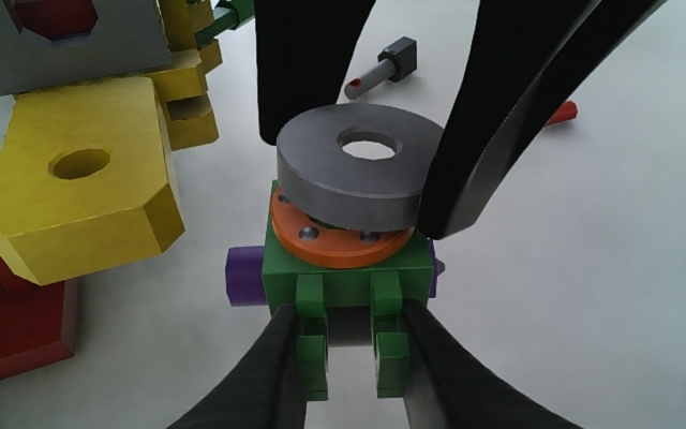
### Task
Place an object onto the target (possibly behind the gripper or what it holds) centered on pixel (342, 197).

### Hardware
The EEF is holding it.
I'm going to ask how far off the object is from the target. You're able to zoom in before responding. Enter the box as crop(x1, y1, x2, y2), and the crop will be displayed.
crop(160, 0, 500, 340)
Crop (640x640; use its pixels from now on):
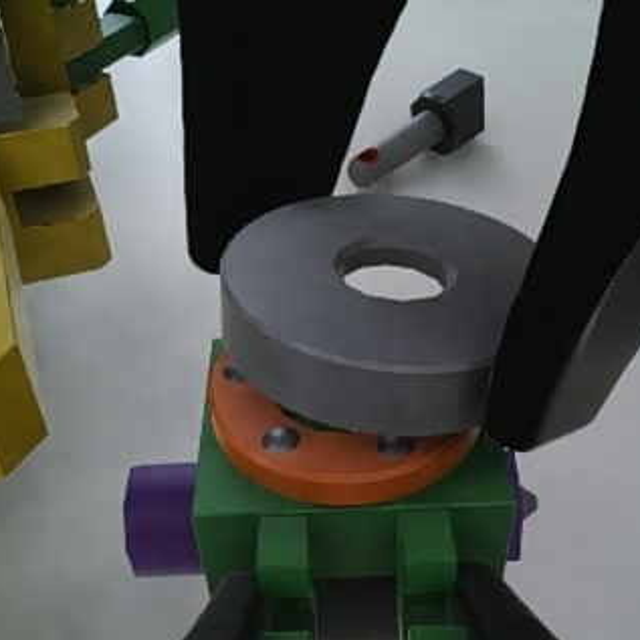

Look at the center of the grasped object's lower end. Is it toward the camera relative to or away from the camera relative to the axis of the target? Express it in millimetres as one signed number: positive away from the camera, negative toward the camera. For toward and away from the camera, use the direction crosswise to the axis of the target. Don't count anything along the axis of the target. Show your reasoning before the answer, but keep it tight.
Bottom at (388, 332), target at (345, 371)
Gap along the axis ≈ 5.0 mm
Pushed straight on, it lands at (388, 358)
Its miss has a component of 11.4 px away from the camera
Scale that way ≈ 4.54 px/mm
Offset = 11.4 / 4.54 = 2.5 mm
Answer: +2.5

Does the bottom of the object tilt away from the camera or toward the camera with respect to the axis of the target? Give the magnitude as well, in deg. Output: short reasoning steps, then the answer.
Bottom at (388, 332)
10 mm back along its center line: (395, 270)
If it were straight, that would be at (388, 274)
The difference has a component of 4.3 px away from the camera
At about 4.33 px/mm, that's 4.3 / 4.33 = 1.0 mm
Its upper end leans asin(1.0 / 10) = 6° that way, so its bottom points toward the camera
Answer: 6° toward

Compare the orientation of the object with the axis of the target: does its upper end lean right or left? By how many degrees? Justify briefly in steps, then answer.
Bottom at (388, 332)
10 mm back along its center line: (395, 270)
If it were straight, that would be at (388, 274)
The difference has a component of 7.1 px right
At about 7.44 px/mm, that's 7.1 / 7.44 = 1.0 mm
Its upper end leans asin(1.0 / 10) = 6° that way, so its bottom points left
Answer: 6° right
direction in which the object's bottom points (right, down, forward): [-0.06, 0.79, 0.61]
